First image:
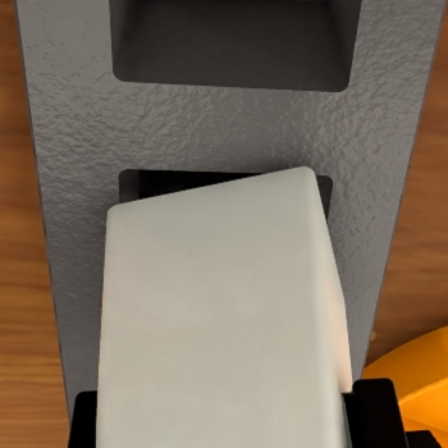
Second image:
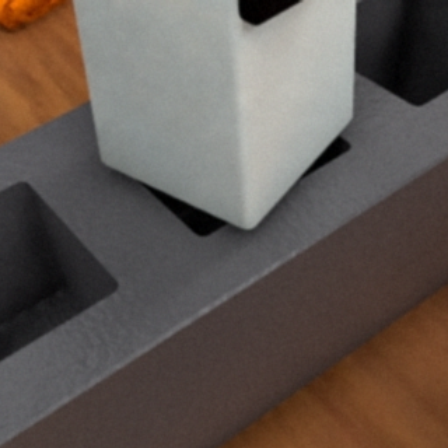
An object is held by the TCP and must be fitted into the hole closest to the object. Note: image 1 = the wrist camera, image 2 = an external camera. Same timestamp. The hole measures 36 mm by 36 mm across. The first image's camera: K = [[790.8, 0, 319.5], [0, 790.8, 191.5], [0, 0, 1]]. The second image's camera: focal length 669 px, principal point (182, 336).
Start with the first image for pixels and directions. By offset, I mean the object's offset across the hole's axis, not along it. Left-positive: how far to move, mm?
1.8 mm

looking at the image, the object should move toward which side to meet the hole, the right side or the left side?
the left side

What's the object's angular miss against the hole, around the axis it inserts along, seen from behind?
17 degrees counterclockwise

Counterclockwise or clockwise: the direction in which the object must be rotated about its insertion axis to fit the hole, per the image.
clockwise
